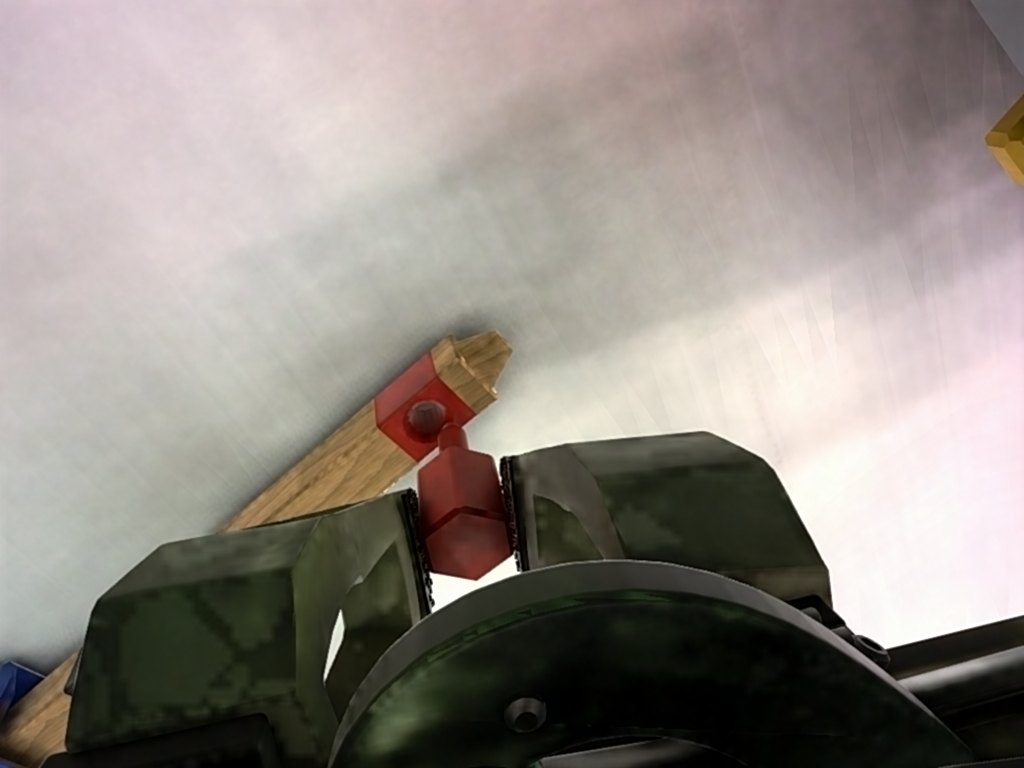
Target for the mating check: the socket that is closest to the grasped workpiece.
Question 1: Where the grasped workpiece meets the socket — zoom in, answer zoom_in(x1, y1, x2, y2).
zoom_in(370, 370, 520, 520)
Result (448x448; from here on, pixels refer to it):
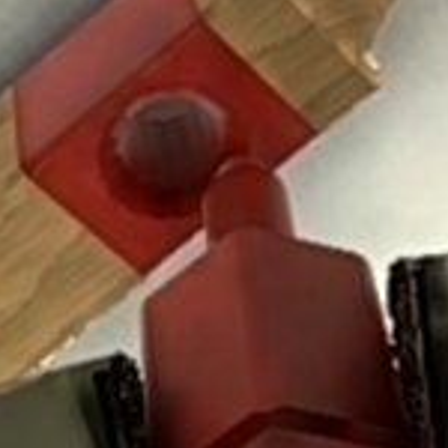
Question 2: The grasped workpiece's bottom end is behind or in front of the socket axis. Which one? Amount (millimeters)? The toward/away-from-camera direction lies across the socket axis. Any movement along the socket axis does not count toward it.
1.1 mm behind
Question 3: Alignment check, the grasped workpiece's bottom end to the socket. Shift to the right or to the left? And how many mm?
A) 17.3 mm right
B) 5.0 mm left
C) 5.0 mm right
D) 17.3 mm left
B
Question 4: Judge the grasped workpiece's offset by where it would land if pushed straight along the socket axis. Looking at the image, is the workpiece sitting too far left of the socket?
No
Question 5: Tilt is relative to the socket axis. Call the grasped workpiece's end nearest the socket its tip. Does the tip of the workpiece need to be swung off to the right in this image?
No.
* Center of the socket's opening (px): [174, 154]
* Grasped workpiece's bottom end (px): [240, 170]
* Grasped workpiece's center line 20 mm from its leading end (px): [262, 310]
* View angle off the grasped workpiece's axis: 32 degrees
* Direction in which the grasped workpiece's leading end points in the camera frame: [-0.16, -0.46, 0.87]
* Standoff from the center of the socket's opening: 3.3 mm
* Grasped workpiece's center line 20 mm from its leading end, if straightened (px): [278, 305]
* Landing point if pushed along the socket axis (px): [235, 150]
